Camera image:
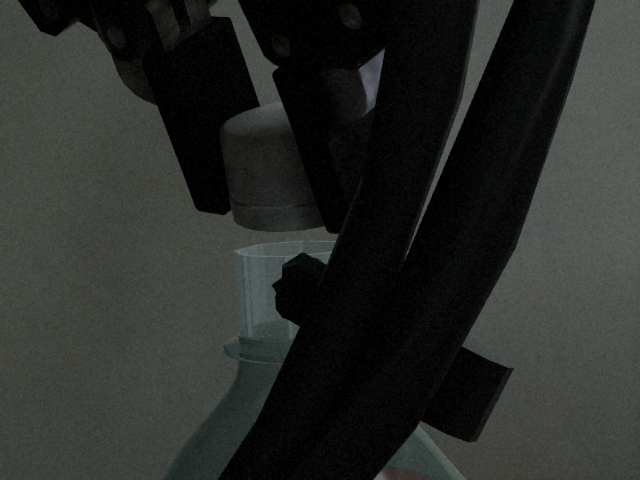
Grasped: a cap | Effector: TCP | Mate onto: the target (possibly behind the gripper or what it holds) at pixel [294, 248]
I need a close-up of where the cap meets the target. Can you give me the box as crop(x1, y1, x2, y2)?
crop(180, 50, 410, 280)
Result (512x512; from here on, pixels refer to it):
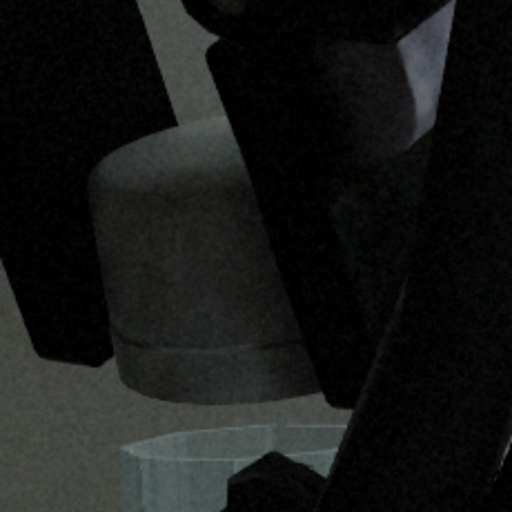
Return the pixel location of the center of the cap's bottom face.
(280, 348)
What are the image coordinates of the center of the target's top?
(254, 441)
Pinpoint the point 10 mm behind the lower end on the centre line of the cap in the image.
(263, 248)
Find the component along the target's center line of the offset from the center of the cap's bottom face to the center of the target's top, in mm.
8.6
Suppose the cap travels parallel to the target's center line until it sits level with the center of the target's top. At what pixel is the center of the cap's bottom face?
(285, 438)
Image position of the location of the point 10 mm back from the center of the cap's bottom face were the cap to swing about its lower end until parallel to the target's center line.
(274, 243)
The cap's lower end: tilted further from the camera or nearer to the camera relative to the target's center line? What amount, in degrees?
12.1° further
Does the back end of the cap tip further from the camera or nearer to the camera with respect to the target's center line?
Nearer
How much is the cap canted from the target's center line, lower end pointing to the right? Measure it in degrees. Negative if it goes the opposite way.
+5.9
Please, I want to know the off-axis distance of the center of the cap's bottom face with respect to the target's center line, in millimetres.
3.0
